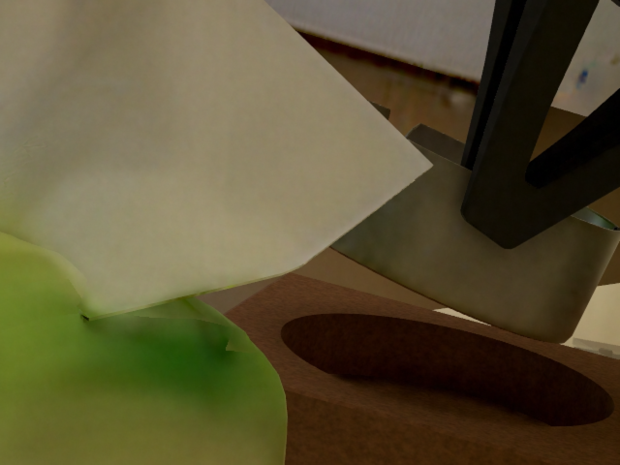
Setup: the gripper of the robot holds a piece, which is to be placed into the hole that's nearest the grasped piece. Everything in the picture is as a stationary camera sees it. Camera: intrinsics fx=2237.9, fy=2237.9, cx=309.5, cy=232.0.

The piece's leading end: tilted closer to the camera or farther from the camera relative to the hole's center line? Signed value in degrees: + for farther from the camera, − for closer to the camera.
-5
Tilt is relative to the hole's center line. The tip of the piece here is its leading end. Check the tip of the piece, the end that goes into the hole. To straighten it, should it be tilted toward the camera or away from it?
Away from it
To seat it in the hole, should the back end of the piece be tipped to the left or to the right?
left
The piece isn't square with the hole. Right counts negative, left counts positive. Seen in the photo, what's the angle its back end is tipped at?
-13°
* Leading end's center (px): x=414, y=269
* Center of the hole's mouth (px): x=447, y=366
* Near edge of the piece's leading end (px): x=410, y=292
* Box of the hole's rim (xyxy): [280, 313, 613, 426]
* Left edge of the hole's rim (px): x=281, y=328
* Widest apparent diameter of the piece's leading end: 336 px
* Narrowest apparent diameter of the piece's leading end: 41 px
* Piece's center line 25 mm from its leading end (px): x=459, y=176
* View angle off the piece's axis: 83°
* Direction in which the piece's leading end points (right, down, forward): [-0.43, 0.89, 0.13]
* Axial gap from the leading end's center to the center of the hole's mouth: 21.3 mm
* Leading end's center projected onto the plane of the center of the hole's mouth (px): x=395, y=353
